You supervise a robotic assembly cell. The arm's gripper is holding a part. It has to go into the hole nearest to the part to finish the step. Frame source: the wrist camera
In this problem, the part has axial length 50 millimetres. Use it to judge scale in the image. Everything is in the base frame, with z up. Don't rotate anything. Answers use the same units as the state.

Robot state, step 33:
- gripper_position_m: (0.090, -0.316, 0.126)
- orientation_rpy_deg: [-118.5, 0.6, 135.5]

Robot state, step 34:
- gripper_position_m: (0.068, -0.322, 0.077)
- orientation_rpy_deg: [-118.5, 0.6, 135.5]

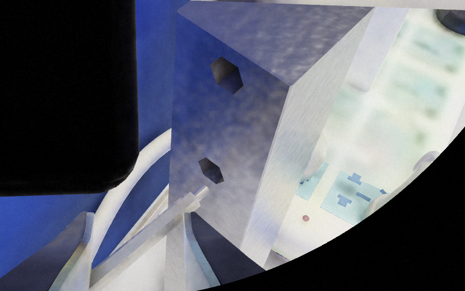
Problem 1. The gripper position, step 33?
(0.090, -0.316, 0.126)
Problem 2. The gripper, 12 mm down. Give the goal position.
(0.068, -0.322, 0.065)
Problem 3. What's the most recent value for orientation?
[-118.5, 0.6, 135.5]
